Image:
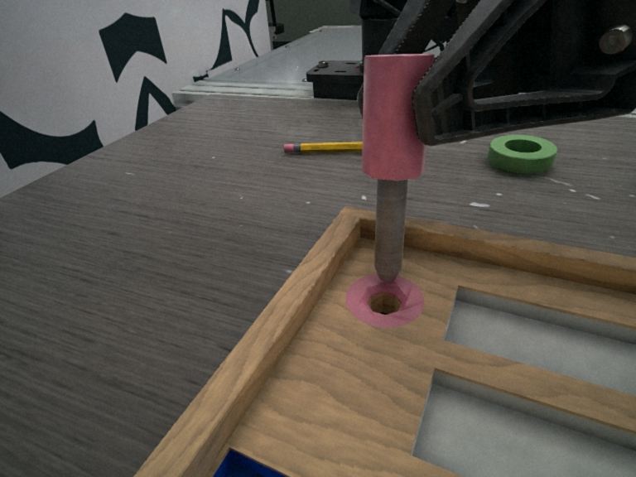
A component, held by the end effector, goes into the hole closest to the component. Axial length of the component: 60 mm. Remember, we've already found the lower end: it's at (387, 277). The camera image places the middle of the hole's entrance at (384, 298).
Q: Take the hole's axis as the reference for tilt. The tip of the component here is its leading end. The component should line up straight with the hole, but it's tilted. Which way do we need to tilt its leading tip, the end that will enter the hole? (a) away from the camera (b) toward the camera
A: a

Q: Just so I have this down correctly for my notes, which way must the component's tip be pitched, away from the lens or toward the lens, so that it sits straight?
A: Away

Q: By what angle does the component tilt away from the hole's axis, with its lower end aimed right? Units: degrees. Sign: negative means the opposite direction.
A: -1

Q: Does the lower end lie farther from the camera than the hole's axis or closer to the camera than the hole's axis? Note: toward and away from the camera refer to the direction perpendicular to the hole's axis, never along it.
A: farther

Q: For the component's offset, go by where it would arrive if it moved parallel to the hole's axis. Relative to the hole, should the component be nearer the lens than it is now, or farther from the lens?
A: Nearer
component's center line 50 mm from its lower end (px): (396, 99)
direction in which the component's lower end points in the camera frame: [0.03, 0.91, 0.42]
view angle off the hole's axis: 46°
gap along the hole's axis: 1.8 mm
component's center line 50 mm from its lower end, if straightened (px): (394, 108)
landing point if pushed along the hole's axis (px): (387, 282)
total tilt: 10°
